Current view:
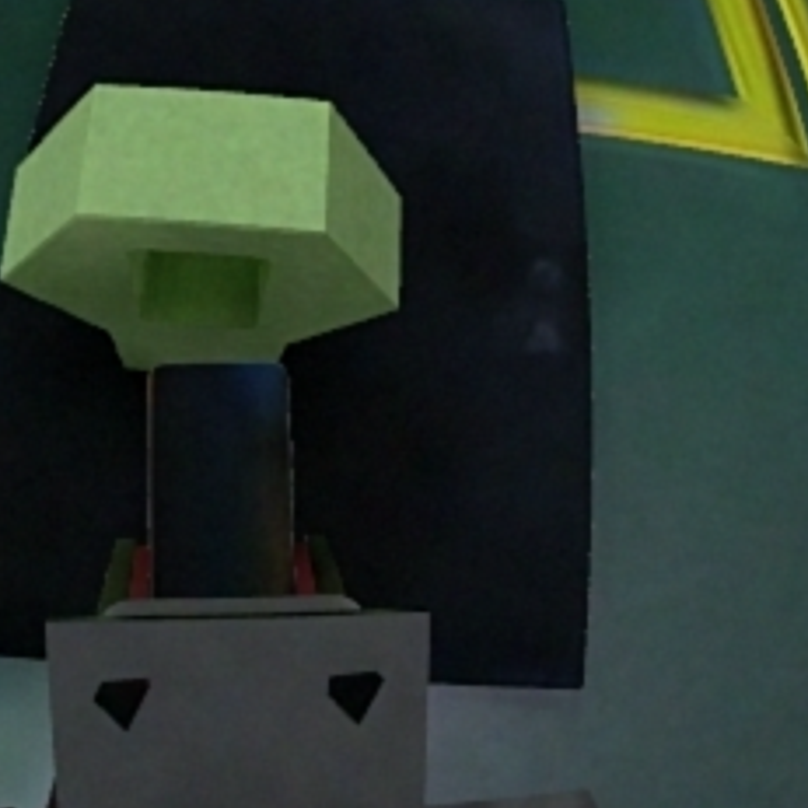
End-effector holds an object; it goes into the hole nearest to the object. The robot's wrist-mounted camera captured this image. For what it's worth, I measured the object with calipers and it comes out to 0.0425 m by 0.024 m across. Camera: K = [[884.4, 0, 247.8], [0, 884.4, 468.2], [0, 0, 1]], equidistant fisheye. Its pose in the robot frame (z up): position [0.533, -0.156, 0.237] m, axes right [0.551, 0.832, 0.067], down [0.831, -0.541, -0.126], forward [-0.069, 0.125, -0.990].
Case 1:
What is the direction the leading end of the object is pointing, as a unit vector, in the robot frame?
[-0.85, 0.53, 0.00]
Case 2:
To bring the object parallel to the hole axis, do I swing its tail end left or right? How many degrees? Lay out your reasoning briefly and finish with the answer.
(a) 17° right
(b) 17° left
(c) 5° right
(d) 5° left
Leading end at (216,385)
30 mm back along its center line: (219,542)
If it were straight, that would be at (205,542)
The difference has a component of 14.1 px right
At about 5.36 px/mm, that's 14.1 / 5.36 = 2.6 mm
Its tail end leans asin(2.6 / 30) = 5° that way, so its leading end points left
Final answer: d
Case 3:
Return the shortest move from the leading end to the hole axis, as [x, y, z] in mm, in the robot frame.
[-3.0, -3.9, 0.2]
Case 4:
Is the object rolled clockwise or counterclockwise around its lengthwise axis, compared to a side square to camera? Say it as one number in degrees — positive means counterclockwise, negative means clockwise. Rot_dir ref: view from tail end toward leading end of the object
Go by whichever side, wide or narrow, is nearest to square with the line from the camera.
-1
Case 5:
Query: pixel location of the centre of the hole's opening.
(198,293)
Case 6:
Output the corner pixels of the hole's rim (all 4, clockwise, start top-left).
(125,247), (273,258), (255,329), (140,321)
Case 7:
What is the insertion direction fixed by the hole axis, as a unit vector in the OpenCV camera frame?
[0.06, -0.99, 0.13]
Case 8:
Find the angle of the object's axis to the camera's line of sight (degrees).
77°
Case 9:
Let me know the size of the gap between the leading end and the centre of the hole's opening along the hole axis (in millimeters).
18.1 mm
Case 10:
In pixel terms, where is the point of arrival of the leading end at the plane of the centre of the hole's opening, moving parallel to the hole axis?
(223,295)
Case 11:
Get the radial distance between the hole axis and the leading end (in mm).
4.9 mm
